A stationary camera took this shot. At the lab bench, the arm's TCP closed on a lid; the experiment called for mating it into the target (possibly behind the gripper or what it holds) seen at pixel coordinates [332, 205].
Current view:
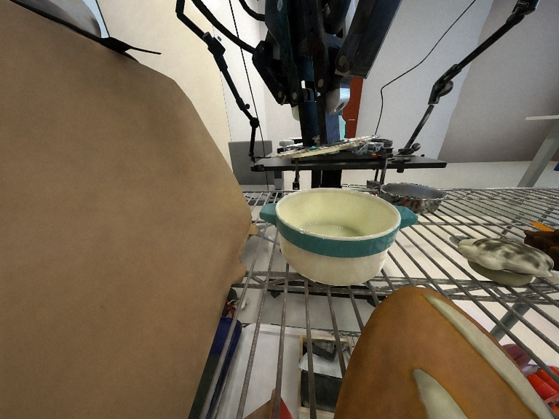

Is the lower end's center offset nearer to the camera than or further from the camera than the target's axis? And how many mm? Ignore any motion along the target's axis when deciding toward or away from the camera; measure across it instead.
Can't tell exactly from this view: probably between 7 mm nearer and 5 mm further. I'd look again from closer, or from another side.
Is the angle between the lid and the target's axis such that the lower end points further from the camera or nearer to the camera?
nearer
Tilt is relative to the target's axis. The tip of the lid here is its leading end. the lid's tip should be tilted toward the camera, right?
no
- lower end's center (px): (321, 150)
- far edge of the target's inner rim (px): (331, 188)
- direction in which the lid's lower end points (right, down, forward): [0.19, 0.92, 0.35]
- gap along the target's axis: 58 mm
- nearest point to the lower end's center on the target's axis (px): (337, 150)
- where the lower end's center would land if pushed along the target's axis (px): (318, 203)
